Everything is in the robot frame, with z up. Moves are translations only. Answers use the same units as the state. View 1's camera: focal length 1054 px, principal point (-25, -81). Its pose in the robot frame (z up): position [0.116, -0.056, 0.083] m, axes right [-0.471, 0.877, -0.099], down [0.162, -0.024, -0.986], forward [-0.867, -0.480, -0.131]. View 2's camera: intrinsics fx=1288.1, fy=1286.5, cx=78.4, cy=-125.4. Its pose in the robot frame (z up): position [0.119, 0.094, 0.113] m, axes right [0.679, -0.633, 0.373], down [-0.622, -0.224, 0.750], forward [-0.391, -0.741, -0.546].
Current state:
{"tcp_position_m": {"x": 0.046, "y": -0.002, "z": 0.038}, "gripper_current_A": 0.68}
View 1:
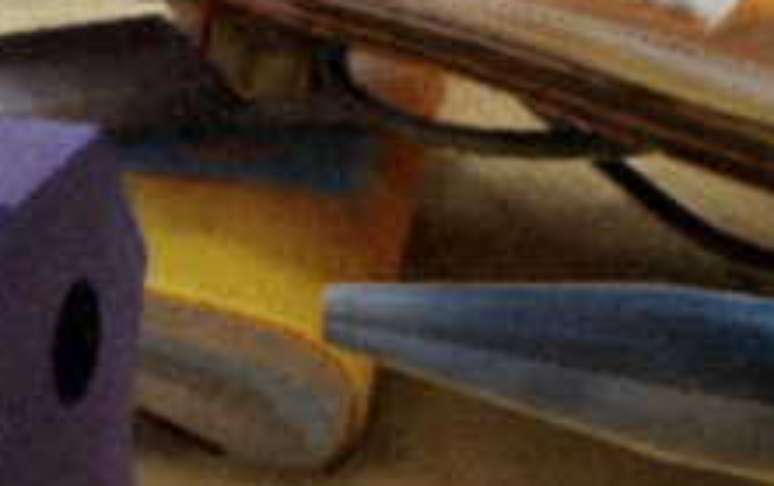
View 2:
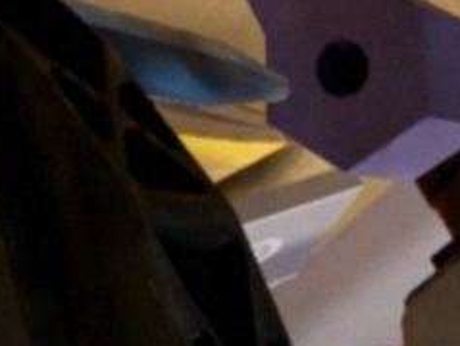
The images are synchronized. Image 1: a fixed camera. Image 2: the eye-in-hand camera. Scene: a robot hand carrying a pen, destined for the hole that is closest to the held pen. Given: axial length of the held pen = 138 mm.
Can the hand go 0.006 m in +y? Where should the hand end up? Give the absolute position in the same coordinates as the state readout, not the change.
{"x": 0.046, "y": 0.004, "z": 0.038}

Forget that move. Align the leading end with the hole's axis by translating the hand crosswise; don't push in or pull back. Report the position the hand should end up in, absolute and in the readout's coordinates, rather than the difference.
{"x": 0.049, "y": -0.002, "z": 0.035}
